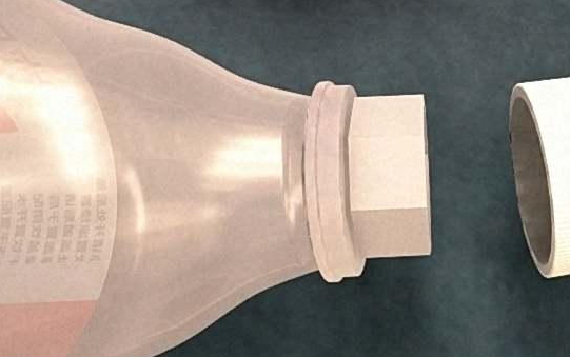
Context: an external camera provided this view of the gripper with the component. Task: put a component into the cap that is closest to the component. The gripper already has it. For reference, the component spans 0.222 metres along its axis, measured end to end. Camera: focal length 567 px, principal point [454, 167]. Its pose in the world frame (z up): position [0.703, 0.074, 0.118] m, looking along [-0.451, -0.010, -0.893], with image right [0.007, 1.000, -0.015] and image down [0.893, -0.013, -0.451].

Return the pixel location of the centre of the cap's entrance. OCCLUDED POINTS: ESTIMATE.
[529, 180]

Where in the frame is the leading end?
[427, 175]

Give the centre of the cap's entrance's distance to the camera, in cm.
9.4 cm

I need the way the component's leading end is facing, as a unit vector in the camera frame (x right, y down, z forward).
[1.00, -0.05, 0.02]

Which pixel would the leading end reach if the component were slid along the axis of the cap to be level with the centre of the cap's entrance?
[527, 161]

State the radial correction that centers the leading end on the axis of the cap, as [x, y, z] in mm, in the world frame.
[2.7, 0.4, -1.9]

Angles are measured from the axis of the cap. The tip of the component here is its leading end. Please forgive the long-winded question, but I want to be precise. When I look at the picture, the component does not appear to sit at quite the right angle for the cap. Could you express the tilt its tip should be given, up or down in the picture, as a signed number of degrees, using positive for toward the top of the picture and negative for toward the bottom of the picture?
+6°

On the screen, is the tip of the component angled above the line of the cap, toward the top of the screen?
No

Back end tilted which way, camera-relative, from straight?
Away from the camera.

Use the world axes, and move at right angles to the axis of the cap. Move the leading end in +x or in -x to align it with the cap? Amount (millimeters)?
2.7 mm +x

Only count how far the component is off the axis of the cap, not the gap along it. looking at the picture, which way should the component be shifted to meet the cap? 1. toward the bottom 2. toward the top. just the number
1
